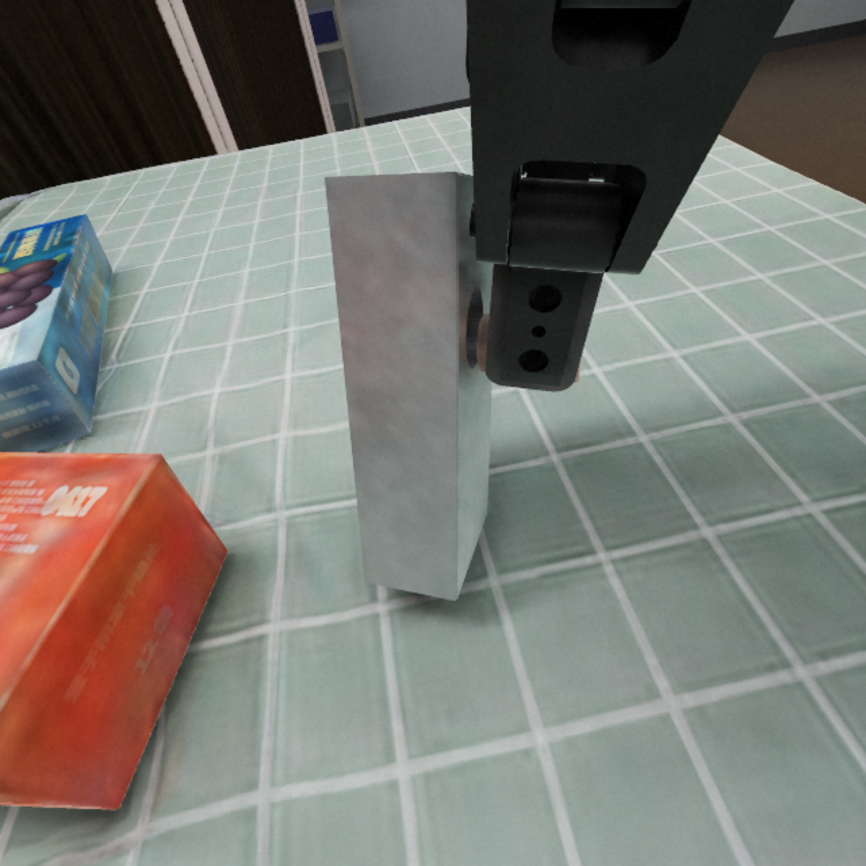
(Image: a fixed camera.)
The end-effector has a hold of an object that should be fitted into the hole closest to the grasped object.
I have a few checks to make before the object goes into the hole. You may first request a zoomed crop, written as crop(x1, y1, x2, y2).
crop(360, 240, 570, 450)
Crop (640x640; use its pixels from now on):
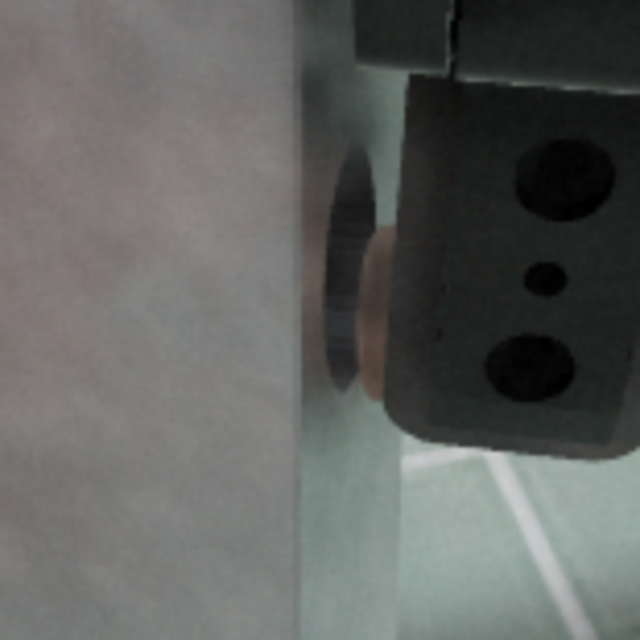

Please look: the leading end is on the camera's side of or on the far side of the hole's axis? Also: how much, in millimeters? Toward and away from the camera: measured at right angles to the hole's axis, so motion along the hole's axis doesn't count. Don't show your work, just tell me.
7 mm to the far side
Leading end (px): (373, 313)
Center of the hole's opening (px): (351, 270)
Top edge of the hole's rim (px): (360, 143)
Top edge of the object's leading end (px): (378, 224)
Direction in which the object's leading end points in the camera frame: [-0.96, -0.09, 0.28]
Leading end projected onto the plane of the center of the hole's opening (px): (363, 312)
